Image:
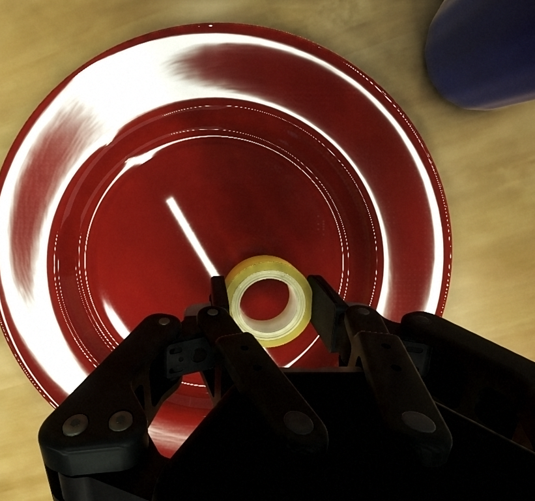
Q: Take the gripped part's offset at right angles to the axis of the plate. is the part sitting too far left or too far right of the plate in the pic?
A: too far right
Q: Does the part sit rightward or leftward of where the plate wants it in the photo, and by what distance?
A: Rightward, 27 mm
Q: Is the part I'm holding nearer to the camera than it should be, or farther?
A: It's farther than it should be.
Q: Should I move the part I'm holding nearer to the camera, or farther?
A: I should move it nearer.
